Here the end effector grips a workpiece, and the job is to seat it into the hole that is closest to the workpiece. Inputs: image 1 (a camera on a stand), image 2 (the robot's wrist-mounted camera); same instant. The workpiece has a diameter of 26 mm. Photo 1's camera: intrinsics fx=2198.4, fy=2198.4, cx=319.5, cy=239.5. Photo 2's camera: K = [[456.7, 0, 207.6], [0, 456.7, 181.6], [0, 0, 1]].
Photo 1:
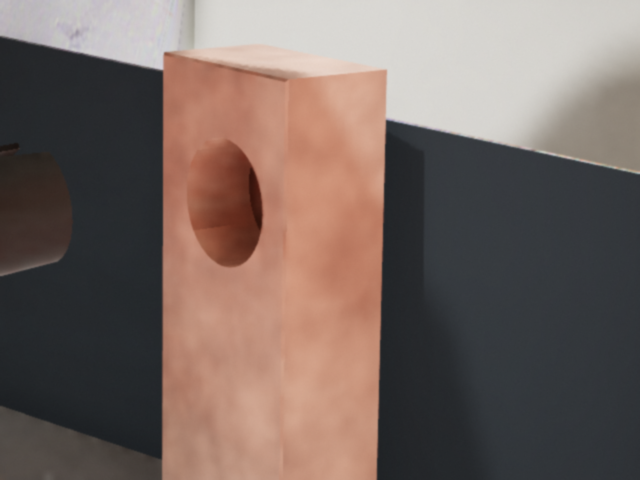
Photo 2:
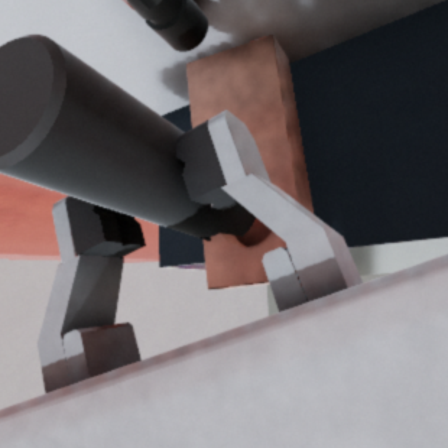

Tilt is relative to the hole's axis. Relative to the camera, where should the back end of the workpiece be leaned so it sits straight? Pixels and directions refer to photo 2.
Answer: Toward the camera

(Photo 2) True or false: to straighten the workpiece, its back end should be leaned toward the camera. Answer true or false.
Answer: true

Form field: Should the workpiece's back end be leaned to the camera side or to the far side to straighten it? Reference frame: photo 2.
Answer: The back end should be leaned 3.2° to the camera side.

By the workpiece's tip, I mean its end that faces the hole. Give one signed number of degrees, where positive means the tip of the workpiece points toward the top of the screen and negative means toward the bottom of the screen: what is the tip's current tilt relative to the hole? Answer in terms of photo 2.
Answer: -3.2

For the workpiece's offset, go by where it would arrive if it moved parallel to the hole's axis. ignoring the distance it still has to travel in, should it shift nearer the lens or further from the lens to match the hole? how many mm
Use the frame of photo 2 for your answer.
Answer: further from the lens, 8.3 mm
